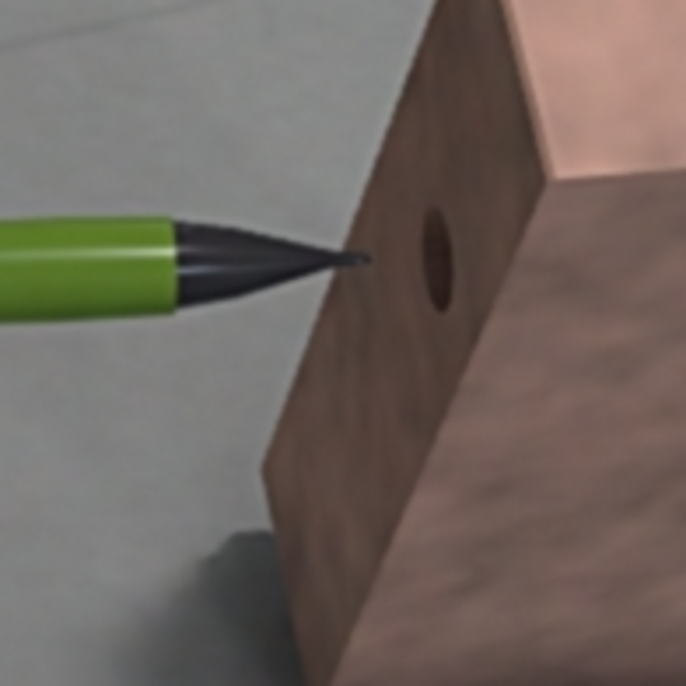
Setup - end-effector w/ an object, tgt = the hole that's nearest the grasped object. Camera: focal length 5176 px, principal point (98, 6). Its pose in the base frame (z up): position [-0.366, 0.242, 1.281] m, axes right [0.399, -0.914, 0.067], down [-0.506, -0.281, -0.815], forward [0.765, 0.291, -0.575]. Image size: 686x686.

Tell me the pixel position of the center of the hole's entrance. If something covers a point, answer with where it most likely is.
(437, 259)
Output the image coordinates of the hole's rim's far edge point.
(422, 260)
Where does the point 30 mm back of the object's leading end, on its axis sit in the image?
(55, 270)
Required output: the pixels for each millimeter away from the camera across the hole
2.9
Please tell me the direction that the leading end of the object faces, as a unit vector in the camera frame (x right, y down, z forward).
[1.00, -0.04, 0.09]
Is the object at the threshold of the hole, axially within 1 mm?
no
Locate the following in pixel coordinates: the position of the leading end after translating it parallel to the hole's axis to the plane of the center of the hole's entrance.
(457, 250)
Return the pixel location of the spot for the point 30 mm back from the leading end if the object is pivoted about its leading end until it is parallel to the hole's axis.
(61, 283)
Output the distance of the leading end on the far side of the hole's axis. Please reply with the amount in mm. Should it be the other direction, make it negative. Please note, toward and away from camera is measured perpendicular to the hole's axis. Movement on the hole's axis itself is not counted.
-7.3
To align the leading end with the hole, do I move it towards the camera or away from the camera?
away
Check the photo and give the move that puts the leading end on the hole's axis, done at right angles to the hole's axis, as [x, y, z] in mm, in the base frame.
[4.2, 3.1, -5.1]
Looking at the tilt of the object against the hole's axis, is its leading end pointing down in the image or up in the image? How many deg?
down, 3°
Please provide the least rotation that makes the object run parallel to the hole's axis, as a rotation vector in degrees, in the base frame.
[2, 2, 7]
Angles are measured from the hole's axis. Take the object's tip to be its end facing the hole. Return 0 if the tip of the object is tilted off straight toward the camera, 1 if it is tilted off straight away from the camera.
0
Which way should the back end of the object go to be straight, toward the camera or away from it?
Toward the camera, by 7°.
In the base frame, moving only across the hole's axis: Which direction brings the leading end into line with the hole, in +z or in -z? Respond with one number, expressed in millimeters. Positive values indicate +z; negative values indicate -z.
-5.1
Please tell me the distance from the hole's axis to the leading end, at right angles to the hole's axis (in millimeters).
7.3 mm
